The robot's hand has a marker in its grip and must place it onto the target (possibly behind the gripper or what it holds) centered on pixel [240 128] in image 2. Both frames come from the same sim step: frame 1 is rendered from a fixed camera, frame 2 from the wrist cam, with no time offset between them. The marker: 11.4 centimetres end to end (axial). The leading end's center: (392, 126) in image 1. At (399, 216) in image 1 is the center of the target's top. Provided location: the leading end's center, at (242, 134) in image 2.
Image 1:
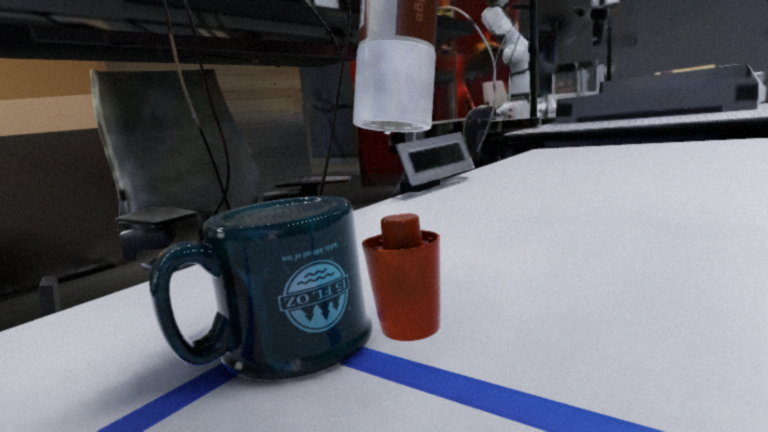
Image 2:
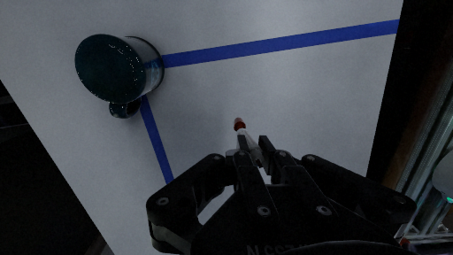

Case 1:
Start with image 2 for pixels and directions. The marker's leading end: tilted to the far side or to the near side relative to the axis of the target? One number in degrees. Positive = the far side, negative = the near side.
13
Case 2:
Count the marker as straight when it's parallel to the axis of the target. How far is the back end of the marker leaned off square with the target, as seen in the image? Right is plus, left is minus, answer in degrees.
3°
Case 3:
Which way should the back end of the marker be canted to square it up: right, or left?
It should be canted left.
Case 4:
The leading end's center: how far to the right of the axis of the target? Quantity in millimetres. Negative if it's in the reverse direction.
0
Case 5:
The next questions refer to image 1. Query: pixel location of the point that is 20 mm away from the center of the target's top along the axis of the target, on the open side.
(390, 131)
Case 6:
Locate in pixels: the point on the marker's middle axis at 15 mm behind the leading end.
(395, 59)
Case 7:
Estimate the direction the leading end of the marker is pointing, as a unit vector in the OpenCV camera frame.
[-0.06, 1.00, 0.04]
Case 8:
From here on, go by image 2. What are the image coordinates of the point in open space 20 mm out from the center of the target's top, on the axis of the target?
(241, 134)
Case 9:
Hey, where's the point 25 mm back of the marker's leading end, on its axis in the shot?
(244, 138)
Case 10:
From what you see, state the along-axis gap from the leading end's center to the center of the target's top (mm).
21
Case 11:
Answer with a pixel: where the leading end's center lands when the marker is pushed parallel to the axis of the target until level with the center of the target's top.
(240, 128)
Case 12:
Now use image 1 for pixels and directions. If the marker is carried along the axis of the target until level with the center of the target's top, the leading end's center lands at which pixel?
(401, 216)
